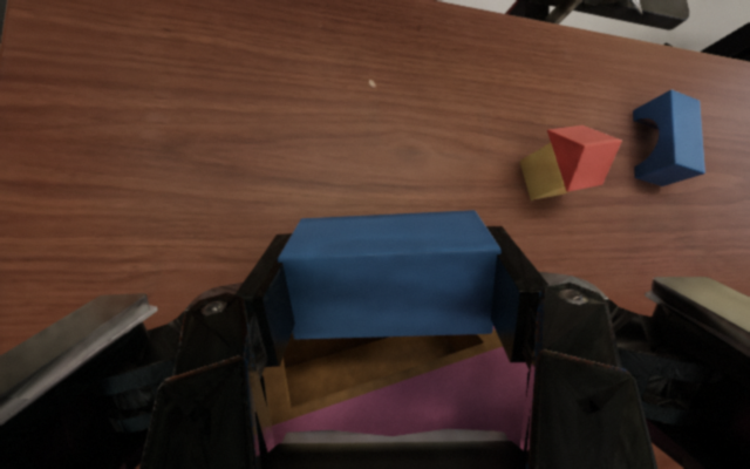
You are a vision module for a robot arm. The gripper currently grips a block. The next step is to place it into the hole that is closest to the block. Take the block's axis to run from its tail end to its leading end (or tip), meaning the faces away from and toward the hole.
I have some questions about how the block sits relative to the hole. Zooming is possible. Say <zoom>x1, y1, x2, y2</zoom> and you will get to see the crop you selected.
<zoom>210, 69, 610, 469</zoom>
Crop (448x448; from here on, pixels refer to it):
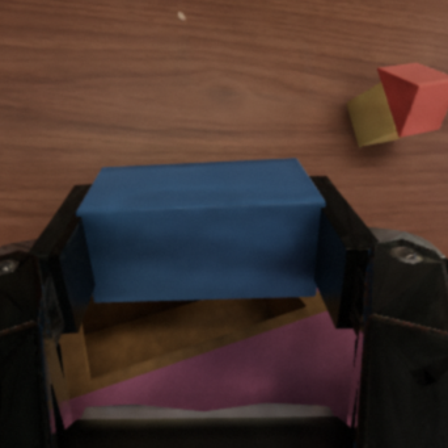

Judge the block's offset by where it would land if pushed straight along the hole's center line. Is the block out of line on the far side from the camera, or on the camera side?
On the far side from the camera, 2.0 mm.

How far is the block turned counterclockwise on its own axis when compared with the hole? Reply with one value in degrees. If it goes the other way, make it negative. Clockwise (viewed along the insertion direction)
-22

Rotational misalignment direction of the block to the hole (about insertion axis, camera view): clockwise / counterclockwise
clockwise
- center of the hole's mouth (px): (186, 300)
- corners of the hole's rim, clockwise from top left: (75, 295), (251, 248), (307, 306), (88, 380)
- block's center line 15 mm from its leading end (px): (200, 224)
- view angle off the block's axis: 53 deg
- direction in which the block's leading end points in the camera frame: [0.06, 0.90, 0.42]
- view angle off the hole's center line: 48 deg
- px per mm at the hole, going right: 3.2
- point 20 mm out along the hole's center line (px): (183, 246)
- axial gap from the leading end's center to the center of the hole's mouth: 10.6 mm
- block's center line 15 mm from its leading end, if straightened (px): (200, 224)
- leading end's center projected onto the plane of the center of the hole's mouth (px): (203, 295)
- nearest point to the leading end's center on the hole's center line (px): (184, 272)
